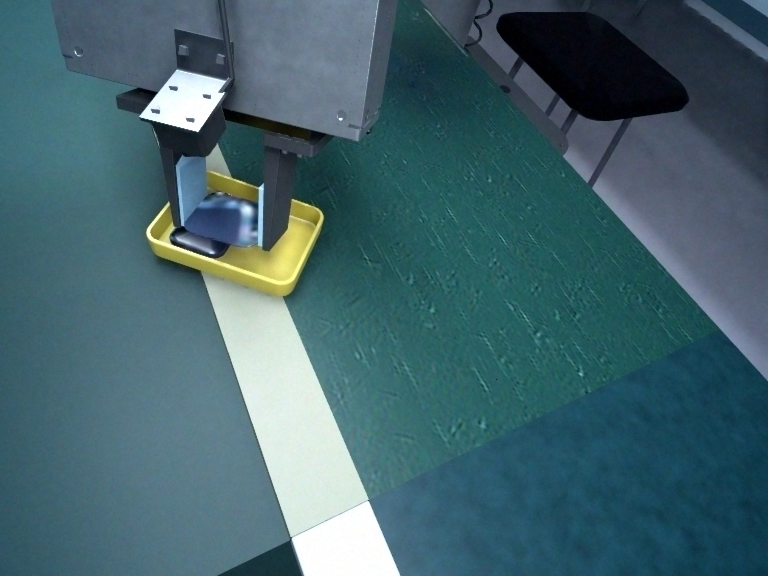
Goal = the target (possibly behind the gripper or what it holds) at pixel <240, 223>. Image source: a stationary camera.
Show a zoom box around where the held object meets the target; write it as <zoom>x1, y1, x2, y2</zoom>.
<zoom>20, 50, 340, 370</zoom>
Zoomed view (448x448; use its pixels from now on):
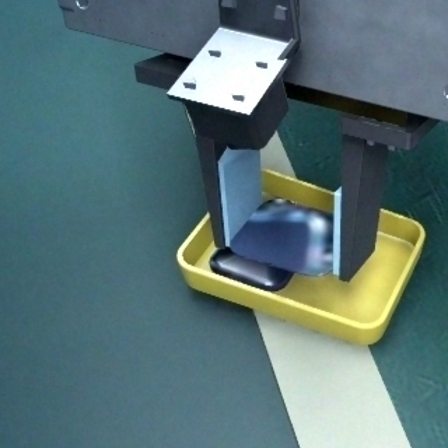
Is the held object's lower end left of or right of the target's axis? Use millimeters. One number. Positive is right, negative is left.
-5
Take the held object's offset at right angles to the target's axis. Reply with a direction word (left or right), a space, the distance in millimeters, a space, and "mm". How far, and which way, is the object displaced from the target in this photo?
left 5 mm
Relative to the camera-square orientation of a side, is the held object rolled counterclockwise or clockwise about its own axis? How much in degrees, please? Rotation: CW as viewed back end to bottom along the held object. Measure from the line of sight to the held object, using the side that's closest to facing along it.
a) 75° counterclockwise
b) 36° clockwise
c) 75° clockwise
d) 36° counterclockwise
b
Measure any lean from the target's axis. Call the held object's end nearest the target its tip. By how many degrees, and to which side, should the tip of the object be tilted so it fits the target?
7° to the left
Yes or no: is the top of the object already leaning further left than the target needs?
yes
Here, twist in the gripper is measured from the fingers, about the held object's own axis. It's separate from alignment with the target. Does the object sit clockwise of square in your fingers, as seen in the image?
Yes
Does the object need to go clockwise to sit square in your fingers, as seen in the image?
No
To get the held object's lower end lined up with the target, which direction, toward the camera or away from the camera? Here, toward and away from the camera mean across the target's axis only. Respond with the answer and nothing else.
Away
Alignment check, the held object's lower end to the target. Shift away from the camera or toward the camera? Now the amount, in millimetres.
Away, 7 mm
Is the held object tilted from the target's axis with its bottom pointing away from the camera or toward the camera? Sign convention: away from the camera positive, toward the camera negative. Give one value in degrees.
-4
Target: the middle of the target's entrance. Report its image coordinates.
[308, 242]
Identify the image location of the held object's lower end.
[295, 238]
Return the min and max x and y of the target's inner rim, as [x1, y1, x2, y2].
[174, 166, 425, 328]
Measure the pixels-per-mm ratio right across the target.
2.3
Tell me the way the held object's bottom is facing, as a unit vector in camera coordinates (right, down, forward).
[-0.09, 0.62, 0.78]
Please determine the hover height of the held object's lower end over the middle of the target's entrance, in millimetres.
11 mm
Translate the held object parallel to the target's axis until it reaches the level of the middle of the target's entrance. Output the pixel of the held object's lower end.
[296, 254]
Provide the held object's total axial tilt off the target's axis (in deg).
8°
